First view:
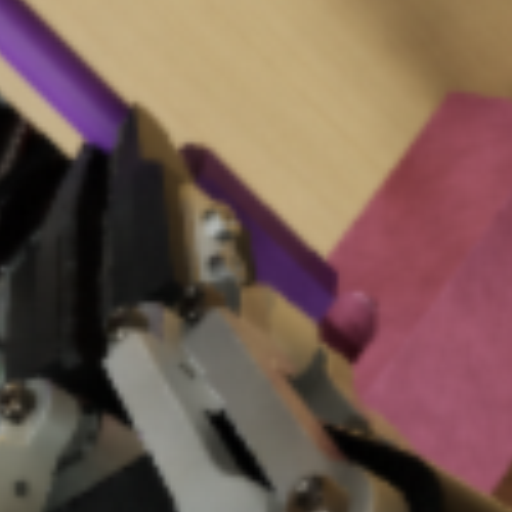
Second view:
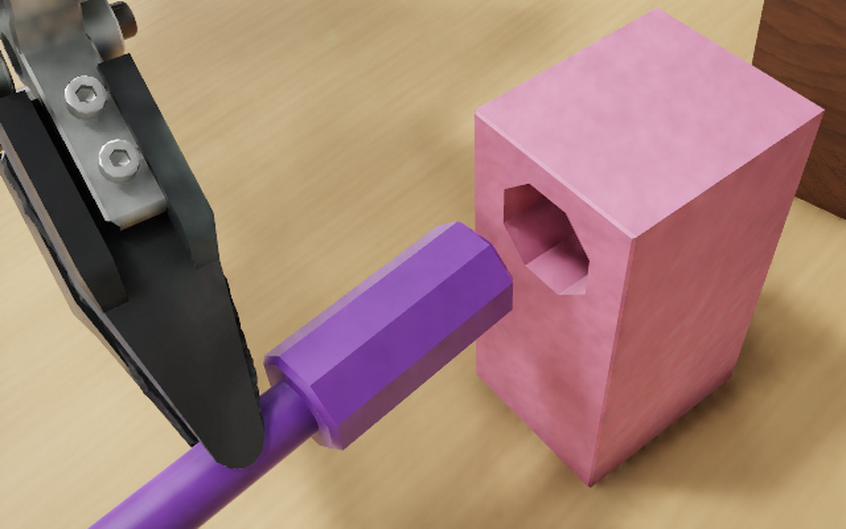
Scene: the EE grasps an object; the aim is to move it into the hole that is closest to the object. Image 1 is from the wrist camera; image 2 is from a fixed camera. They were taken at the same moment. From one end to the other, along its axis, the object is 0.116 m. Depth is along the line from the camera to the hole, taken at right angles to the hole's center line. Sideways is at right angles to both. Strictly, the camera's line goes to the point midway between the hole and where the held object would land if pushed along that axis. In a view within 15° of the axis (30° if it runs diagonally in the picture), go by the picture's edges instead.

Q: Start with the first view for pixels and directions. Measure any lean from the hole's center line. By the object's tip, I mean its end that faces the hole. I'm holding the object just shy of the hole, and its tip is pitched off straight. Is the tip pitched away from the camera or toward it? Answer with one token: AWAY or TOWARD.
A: TOWARD

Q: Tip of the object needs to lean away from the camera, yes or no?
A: Yes

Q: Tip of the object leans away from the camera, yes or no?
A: No

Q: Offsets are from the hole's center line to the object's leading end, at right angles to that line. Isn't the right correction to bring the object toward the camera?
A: No

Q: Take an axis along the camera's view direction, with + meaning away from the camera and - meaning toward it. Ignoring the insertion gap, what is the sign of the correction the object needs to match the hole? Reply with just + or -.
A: +

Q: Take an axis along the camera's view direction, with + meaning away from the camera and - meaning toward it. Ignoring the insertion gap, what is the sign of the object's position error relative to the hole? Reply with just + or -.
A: -
